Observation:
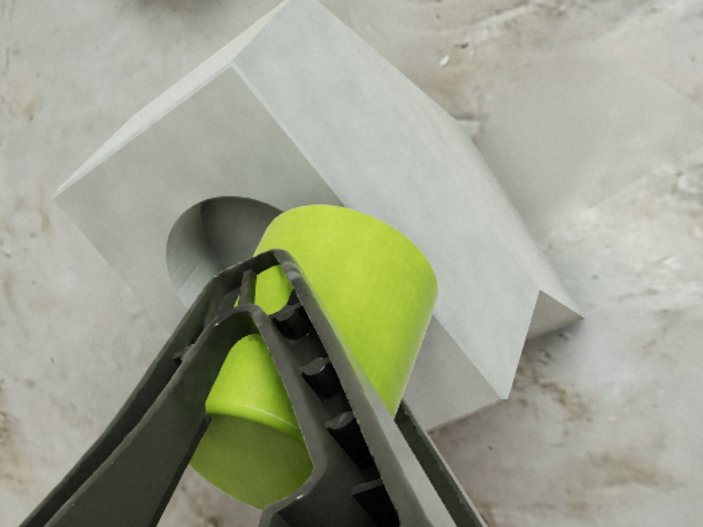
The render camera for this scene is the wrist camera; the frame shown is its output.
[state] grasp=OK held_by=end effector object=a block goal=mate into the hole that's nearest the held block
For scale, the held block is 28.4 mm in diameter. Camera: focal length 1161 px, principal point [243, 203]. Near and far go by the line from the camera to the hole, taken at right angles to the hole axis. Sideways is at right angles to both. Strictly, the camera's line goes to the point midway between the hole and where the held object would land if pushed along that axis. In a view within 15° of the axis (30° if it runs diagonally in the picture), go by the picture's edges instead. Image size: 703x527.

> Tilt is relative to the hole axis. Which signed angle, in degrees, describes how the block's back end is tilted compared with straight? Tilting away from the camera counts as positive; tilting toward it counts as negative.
+18°
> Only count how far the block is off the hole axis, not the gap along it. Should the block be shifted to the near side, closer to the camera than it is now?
No
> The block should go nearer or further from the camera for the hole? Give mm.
Further, 23.2 mm.
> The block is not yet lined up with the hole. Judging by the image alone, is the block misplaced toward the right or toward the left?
Toward the right
